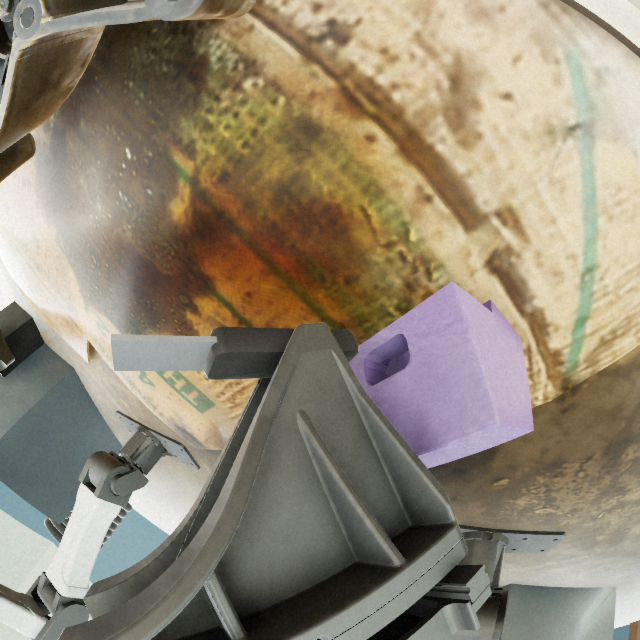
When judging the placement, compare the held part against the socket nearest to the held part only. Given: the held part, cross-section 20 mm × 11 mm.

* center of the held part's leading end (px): (347, 352)
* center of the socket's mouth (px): (385, 360)
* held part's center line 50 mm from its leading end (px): (224, 354)
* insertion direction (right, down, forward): [0.80, 0.32, 0.51]
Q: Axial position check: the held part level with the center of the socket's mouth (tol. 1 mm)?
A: no
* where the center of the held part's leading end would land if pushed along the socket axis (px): (369, 360)
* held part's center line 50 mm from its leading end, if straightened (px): (230, 310)
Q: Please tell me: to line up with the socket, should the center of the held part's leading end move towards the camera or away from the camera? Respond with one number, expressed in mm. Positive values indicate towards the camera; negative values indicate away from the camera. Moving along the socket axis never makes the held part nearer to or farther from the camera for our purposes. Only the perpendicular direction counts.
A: 9
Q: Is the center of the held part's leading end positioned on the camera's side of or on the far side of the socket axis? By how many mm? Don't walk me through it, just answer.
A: far side, 9 mm
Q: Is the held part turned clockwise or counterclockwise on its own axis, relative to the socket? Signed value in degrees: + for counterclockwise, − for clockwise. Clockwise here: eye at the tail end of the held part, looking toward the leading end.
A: 4
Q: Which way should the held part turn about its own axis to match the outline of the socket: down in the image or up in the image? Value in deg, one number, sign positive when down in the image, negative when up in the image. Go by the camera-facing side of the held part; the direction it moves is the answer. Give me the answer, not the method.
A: 4
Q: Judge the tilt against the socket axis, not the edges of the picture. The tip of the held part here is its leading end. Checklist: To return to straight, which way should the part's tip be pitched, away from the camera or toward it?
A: The tip should be pitched 3° toward the camera.
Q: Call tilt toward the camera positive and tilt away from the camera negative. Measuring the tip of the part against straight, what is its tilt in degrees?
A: -3°
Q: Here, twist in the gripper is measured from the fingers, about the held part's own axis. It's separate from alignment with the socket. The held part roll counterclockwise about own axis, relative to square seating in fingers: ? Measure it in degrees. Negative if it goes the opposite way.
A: 6
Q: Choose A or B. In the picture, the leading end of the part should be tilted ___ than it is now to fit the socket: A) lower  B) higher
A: A
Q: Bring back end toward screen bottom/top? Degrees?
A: Toward screen top, 16°
